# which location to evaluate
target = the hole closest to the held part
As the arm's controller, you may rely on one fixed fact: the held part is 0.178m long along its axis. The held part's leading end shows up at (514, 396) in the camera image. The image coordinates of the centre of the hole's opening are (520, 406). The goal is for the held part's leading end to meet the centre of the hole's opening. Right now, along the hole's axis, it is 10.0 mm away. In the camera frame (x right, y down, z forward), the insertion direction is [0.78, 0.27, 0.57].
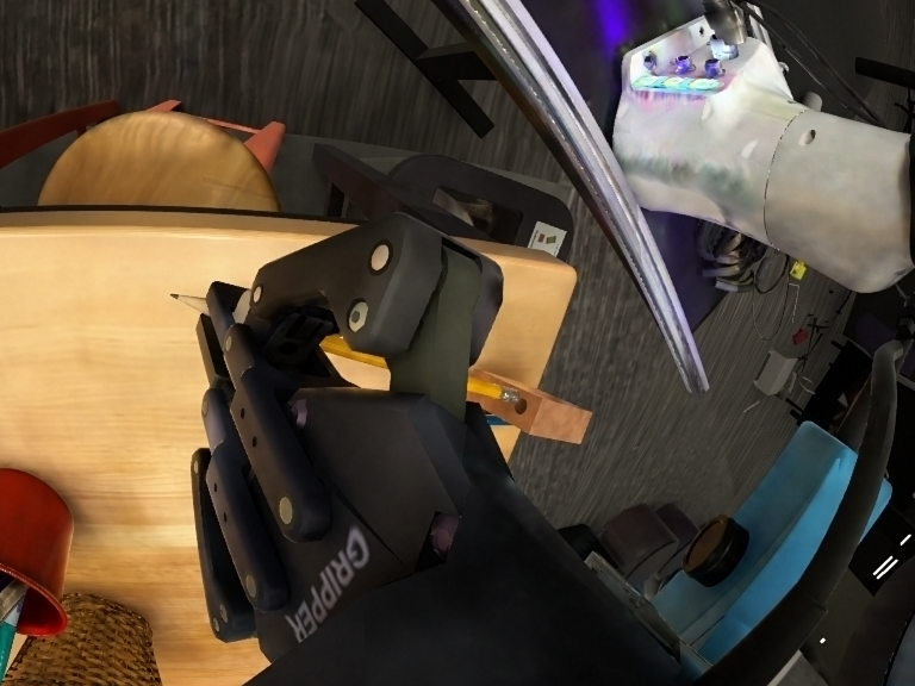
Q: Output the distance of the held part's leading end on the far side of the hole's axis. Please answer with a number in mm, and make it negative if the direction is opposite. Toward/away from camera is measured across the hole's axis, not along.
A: -3.1
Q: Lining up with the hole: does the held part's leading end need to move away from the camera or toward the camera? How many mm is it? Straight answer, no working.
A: Away, 3.1 mm
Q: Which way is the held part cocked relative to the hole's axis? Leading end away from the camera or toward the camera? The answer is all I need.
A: Away
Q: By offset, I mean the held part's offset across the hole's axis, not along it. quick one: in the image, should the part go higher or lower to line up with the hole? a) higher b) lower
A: b
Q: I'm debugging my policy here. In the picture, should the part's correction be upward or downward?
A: Downward
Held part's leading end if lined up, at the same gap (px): (508, 403)
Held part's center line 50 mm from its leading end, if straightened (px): (441, 376)
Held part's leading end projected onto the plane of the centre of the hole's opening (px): (526, 400)
